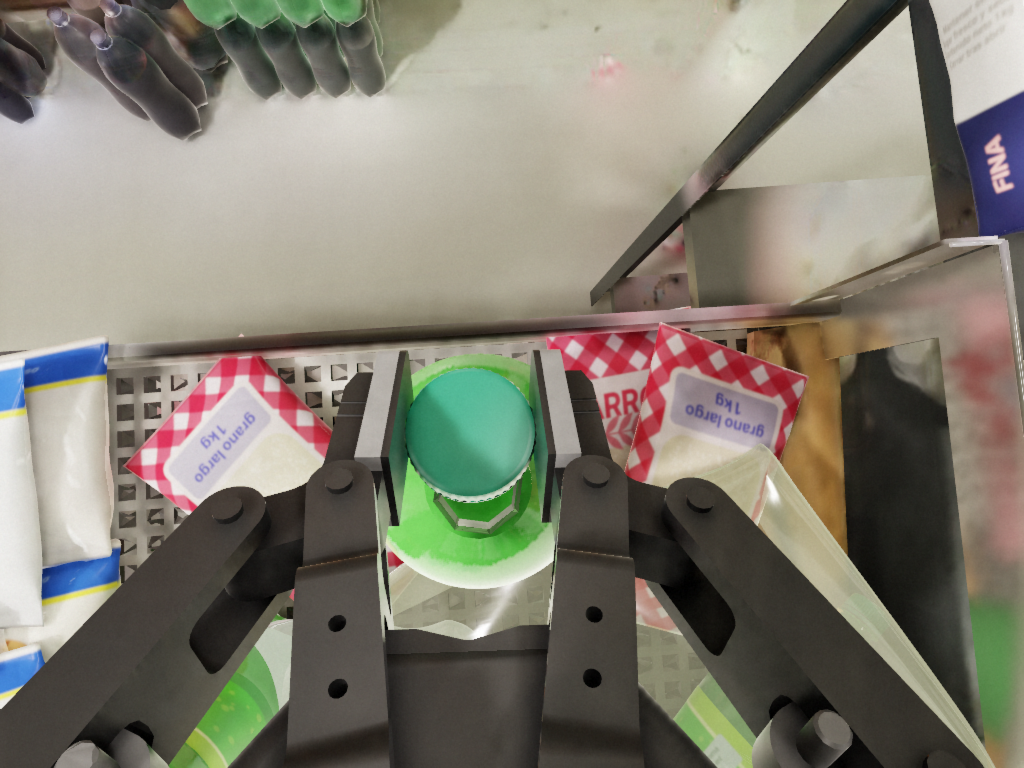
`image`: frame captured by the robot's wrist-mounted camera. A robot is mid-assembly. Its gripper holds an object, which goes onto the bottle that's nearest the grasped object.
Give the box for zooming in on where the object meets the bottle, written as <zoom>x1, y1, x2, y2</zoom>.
<zoom>300, 340, 620, 660</zoom>
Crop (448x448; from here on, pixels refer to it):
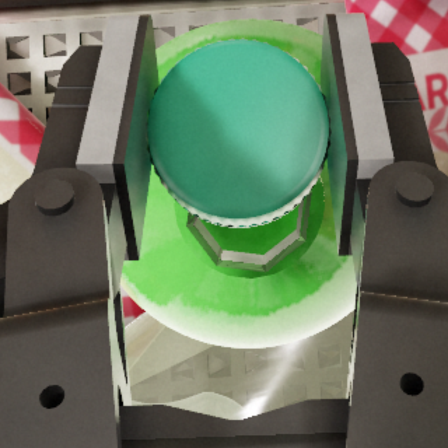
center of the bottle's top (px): (249, 208)
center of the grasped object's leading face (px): (240, 140)
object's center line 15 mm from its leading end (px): (238, 127)
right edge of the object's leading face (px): (326, 140)
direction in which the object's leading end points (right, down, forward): [-0.05, 0.23, 0.97]
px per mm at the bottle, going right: 5.0
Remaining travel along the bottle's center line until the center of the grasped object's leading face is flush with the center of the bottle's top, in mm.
Hard to tell when looking along the axis: about 7 to 25 mm. A side view would help.
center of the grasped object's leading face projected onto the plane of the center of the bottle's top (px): (241, 138)
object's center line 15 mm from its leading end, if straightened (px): (238, 142)
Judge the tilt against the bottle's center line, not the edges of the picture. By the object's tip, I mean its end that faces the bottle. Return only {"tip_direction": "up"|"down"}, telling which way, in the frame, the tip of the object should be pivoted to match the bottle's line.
{"tip_direction": "up"}
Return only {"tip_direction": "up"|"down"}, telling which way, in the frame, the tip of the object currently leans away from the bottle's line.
{"tip_direction": "down"}
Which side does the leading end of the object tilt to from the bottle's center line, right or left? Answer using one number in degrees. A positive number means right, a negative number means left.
0
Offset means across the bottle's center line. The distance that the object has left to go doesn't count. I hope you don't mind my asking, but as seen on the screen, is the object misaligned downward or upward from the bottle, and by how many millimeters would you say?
Upward, 14 mm
